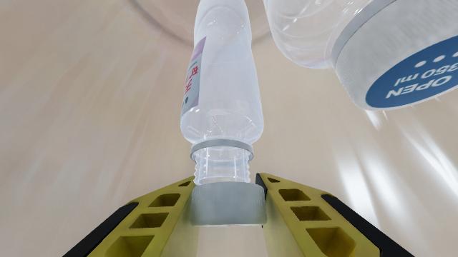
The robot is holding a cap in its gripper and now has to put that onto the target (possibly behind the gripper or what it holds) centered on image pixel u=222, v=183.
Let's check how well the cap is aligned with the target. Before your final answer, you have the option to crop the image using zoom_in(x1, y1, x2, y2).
zoom_in(170, 137, 290, 257)
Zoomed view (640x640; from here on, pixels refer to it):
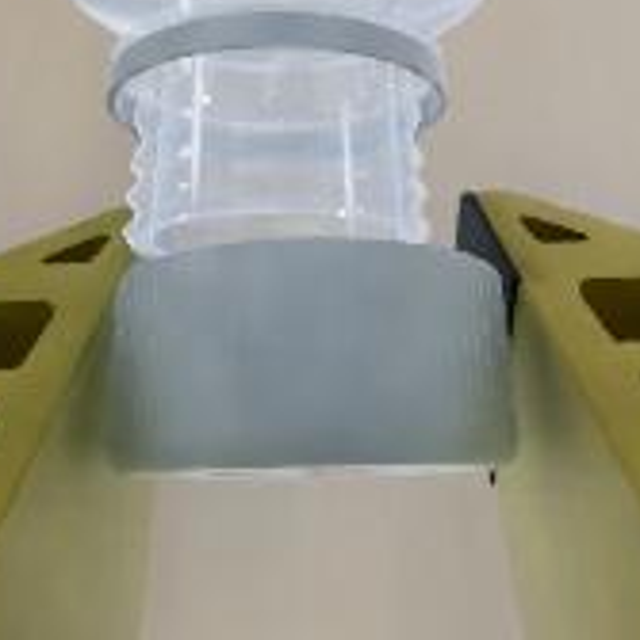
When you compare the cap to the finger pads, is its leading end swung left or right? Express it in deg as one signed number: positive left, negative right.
-1
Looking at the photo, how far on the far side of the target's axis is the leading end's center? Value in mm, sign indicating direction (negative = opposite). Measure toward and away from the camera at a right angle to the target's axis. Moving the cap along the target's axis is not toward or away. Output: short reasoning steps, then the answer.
Leading end at (310, 287), target at (277, 246)
Gap along the axis ≈ 3.5 mm
Pushed straight on, it lands at (309, 247)
Its miss has a component of 1.4 px farther from the camera
Scale that way ≈ 2.11 px/mm
Offset = 1.4 / 2.11 = 0.7 mm
Final answer: +0.7
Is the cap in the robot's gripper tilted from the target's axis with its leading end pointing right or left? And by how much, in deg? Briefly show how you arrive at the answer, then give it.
Leading end at (310, 287)
10 mm back along its center line: (311, 409)
If it were straight, that would be at (311, 409)
The difference has a component of 0.2 px left
At about 11.57 px/mm, that's 0.2 / 11.57 = 0.0 mm
Its tail end leans asin(0.0 / 10) = 0° that way
Final answer: 0 degrees
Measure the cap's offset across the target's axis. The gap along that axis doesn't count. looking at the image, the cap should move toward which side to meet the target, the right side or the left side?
the left side
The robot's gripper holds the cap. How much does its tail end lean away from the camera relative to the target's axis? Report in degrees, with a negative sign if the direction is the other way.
-3
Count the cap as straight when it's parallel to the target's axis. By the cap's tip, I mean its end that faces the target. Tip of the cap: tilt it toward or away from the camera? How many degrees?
Toward, 3°
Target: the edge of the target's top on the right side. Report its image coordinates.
(429, 244)
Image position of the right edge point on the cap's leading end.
(496, 284)
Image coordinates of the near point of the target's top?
(274, 210)
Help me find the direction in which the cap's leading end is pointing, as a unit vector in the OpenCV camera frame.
[-0.02, -0.83, 0.56]
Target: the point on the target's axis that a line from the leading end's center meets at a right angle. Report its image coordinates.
(277, 286)
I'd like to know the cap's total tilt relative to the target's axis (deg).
3 degrees
